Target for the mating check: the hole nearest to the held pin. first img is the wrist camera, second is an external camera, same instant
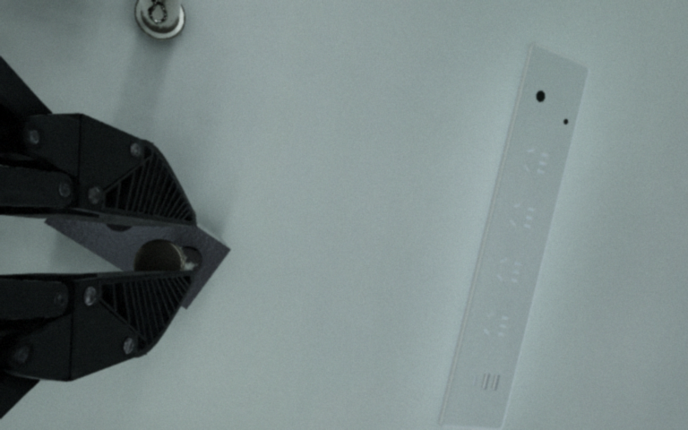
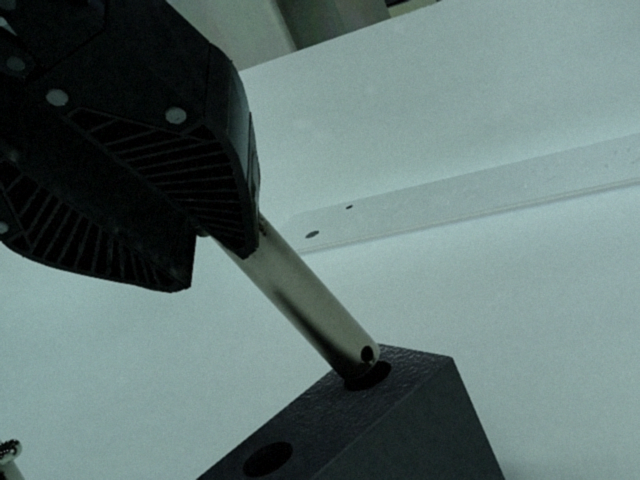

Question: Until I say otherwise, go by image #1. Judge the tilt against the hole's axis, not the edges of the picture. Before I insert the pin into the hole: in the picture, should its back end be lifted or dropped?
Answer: Dropped
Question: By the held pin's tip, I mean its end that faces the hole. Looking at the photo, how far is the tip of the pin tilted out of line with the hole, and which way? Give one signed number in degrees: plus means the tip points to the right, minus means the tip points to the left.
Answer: 12°
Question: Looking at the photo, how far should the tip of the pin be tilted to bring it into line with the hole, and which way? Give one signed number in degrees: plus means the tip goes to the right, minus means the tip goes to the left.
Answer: -12°
